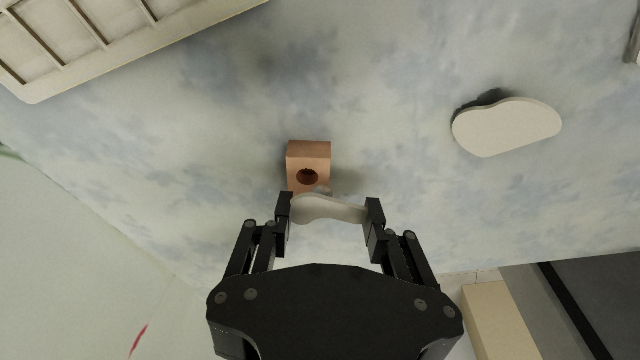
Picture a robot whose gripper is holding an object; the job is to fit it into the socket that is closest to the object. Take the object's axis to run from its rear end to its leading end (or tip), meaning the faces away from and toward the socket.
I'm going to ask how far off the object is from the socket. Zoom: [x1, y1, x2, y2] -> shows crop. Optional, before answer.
[270, 130, 370, 230]
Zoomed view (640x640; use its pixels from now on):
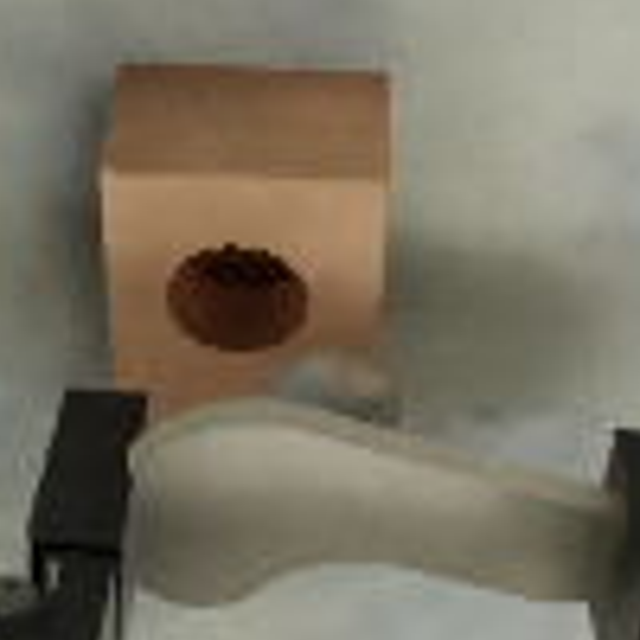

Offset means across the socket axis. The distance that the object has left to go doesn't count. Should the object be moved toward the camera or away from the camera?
away from the camera

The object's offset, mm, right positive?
10 mm

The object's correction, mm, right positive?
-10 mm

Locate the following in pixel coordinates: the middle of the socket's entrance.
[237, 300]

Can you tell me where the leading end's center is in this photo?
[335, 380]

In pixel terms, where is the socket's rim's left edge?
[165, 296]

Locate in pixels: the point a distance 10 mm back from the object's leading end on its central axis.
[335, 463]

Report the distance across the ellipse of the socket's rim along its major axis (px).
145

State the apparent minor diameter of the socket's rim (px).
106

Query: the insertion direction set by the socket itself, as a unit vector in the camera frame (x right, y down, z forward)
[0.03, -0.68, 0.73]

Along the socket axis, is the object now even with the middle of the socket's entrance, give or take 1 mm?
no

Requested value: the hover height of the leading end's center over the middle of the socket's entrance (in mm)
12

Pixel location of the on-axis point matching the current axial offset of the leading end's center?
[229, 391]

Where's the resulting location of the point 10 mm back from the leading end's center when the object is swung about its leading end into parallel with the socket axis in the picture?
[333, 461]

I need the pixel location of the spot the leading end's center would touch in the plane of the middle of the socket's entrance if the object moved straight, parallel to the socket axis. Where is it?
[338, 290]
